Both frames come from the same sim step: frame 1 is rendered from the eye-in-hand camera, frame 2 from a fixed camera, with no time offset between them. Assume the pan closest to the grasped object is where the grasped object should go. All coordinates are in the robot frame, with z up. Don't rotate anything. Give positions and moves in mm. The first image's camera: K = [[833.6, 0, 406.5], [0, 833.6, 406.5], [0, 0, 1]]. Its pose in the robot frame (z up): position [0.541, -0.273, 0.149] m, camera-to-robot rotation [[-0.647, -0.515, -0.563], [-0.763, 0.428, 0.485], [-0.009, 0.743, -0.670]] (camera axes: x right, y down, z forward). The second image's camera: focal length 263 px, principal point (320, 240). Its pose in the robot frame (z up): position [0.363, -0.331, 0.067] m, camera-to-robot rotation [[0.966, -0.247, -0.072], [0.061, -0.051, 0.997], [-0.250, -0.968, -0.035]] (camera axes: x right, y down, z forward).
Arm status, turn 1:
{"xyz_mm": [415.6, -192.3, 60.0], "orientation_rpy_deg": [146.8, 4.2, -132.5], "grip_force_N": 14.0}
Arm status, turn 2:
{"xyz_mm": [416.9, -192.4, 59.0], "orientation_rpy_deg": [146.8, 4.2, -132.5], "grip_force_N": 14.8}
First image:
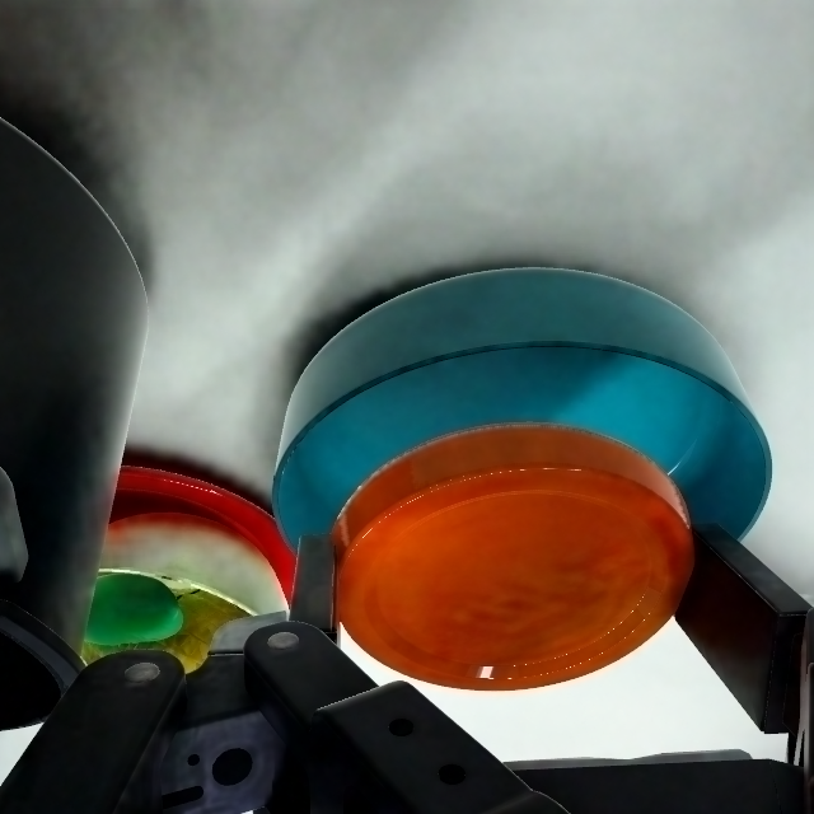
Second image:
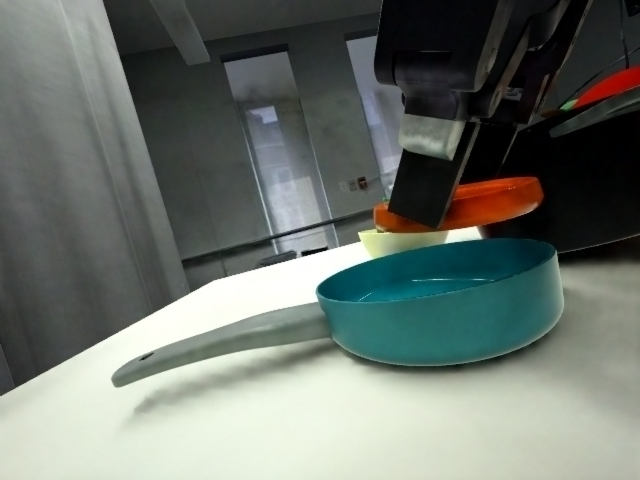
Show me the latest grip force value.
14.8 N

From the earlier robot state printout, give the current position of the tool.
[416.9, -192.4, 59.0]

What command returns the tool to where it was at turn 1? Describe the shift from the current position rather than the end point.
[-1.3, 0.1, 1.0]
